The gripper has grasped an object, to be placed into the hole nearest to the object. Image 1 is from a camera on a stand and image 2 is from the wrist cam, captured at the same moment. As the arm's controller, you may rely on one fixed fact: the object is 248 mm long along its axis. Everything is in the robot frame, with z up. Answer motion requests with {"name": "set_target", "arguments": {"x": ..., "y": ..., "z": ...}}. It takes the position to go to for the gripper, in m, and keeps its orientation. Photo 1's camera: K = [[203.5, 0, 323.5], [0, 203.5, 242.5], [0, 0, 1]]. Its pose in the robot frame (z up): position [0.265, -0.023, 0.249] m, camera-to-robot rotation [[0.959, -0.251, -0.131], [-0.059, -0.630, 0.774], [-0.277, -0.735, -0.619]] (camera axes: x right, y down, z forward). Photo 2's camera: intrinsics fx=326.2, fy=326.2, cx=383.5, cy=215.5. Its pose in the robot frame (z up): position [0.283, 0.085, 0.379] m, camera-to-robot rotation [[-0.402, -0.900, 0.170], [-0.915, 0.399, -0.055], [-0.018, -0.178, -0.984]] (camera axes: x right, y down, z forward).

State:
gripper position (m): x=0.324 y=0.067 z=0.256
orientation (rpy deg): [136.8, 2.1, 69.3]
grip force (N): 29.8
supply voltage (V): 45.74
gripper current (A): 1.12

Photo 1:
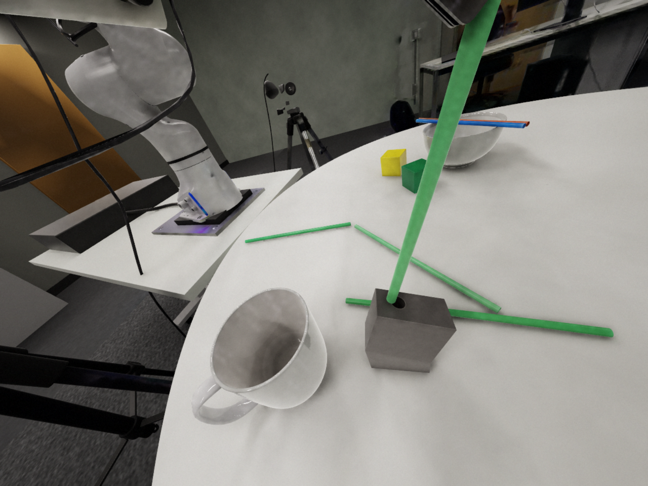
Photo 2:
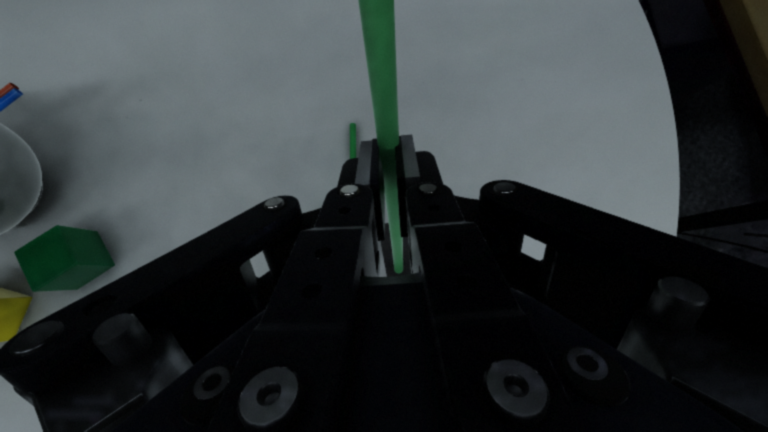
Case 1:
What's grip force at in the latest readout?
29.8 N
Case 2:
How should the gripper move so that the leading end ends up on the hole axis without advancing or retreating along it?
{"name": "set_target", "arguments": {"x": 0.329, "y": 0.065, "z": 0.254}}
